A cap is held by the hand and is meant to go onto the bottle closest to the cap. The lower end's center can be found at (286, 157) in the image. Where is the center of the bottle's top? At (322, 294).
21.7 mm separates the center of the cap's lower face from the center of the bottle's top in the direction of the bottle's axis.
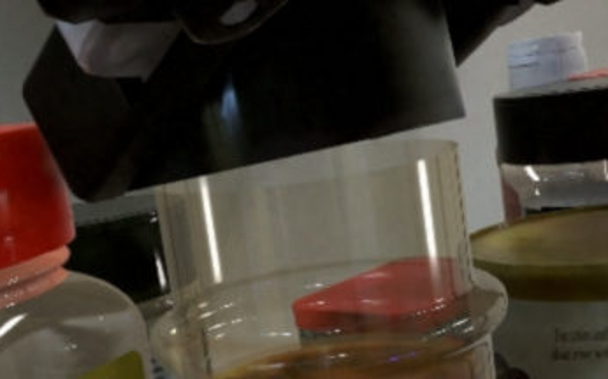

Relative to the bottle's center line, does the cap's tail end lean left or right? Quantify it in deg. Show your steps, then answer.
Lower end at (286, 157)
20 mm back along its center line: (258, 29)
If it were straight, that would be at (268, 26)
The difference has a component of 9.8 px left
At about 6.58 px/mm, that's 9.8 / 6.58 = 1.5 mm
Its tail end leans asin(1.5 / 20) = 4° that way, so its lower end points right
So: 4 degrees left
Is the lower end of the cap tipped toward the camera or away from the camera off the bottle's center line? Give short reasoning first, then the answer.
If it were straight, the cap would be seen about 85° from end-on
It's seen about 90° from end-on
Its tail end leans 90 - 85 = 5° away from the camera, so its lower end points toward the camera
So: toward
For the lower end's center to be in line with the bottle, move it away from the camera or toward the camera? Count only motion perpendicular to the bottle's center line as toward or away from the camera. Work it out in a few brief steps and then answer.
Lower end at (286, 157), bottle at (322, 294)
Gap along the axis ≈ 21.7 mm
Pushed straight on, it lands at (306, 293)
Its miss has a component of 3.4 px away from the camera
Scale that way ≈ 1.45 px/mm
Offset = 3.4 / 1.45 = 2.3 mm
So: toward
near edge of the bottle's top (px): (330, 340)
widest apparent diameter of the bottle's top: 344 px
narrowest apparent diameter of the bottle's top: 79 px
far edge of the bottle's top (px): (317, 261)
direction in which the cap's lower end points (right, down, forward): [0.22, 0.97, 0.06]
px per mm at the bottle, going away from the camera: 1.5
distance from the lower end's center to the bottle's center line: 3.4 mm
